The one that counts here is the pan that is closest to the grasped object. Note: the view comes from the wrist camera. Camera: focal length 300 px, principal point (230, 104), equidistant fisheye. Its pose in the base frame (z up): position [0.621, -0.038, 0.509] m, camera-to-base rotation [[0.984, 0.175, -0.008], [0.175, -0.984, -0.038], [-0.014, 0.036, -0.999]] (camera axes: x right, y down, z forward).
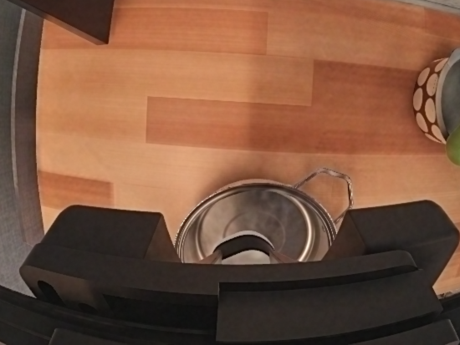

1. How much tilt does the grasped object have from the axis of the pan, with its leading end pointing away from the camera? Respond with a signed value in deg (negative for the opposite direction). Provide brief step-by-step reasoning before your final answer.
If it were straight, the grasped object would be seen about 31° from end-on
It's seen about 28° from end-on
Its rear end leans 31 - 28 = 3° nearer to the camera, so its leading end points further from the camera
Answer: 3
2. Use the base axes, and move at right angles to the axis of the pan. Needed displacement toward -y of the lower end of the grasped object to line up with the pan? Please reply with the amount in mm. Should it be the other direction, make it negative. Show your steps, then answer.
Move to the right ≈ 7.7 mm, along [0.96, 0.27, 0.00]
Move further from the camera ≈ 5.4 mm, along [0.27, -0.96, 0.00]
y: 7.7 × 0.27 + 5.4 × -0.96 = -3.1 mm
Answer: 3.1
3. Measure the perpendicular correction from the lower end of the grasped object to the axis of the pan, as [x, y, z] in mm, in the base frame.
[8.8, -3.1, 0.0]
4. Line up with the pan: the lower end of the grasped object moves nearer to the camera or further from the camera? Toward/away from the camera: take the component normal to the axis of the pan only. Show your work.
Leading end at (243, 256), pan at (257, 260)
Gap along the axis ≈ 2.0 mm
Pushed straight in, it lands at (243, 254)
Its miss has a component of 7.6 px nearer to the camera
Scale that way ≈ 1.42 px/mm
Offset = 7.6 / 1.42 = 5.4 mm
Answer: Further
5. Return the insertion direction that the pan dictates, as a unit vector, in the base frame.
[0.00, 0.00, -1.00]
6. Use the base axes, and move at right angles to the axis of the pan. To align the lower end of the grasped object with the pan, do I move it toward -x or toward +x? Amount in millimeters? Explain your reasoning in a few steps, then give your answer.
Move to the right ≈ 7.7 mm, along [0.96, 0.27, 0.00]
Move further from the camera ≈ 5.4 mm, along [0.27, -0.96, 0.00]
x: 7.7 × 0.96 + 5.4 × 0.27 = 8.8 mm
Answer: 8.8 mm +x
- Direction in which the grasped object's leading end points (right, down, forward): [0.01, 0.02, 1.00]
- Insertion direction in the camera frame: [0.01, -0.04, 1.00]
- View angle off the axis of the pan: 32°
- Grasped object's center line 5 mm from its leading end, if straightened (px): (243, 260)
